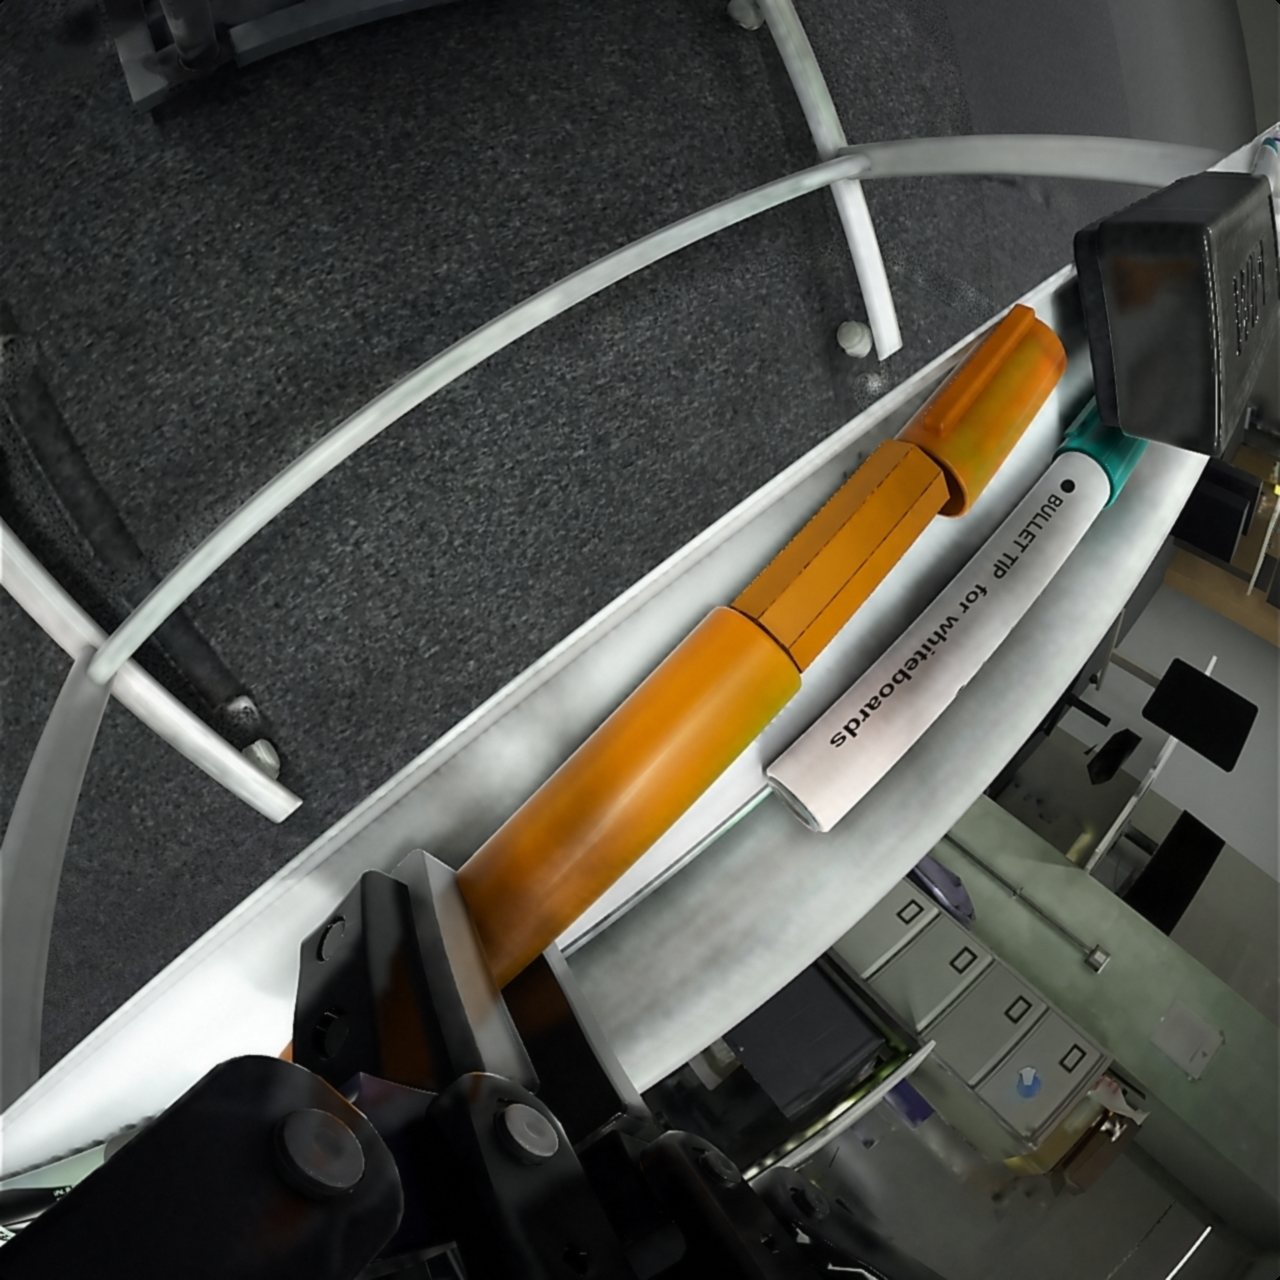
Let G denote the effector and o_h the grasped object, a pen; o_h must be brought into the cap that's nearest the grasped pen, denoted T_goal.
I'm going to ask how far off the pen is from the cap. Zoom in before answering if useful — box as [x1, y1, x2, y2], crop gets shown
[640, 310, 1010, 680]
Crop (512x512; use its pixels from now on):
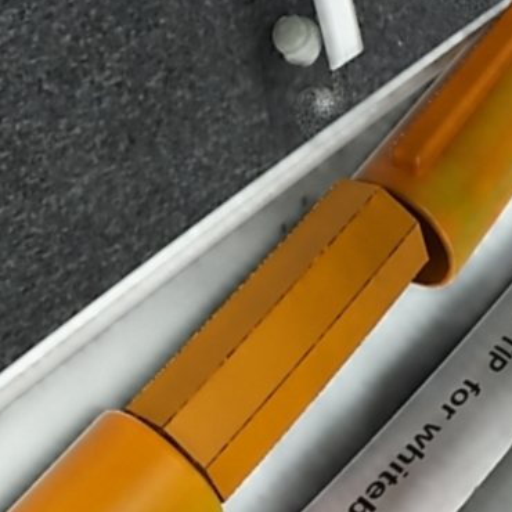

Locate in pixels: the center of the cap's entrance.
(395, 236)

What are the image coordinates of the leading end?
(376, 228)

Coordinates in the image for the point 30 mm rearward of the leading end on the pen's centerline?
(206, 419)

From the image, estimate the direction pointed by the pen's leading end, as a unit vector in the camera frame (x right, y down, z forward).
[0.69, -0.71, 0.11]

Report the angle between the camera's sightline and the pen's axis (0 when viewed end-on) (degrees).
55.7 degrees

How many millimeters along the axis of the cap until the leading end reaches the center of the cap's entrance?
2.3 mm

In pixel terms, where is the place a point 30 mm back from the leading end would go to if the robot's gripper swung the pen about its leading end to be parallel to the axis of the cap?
(203, 425)

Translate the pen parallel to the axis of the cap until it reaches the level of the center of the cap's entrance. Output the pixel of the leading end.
(387, 214)

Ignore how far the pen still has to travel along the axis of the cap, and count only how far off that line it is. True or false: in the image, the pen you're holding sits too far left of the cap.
True

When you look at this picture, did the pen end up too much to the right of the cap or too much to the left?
left

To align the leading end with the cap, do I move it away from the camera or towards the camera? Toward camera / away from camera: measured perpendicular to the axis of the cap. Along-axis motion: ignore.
Away

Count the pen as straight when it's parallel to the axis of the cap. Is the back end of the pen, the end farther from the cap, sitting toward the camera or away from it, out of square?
Toward the camera

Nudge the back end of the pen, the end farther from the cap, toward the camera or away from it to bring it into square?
Away from it
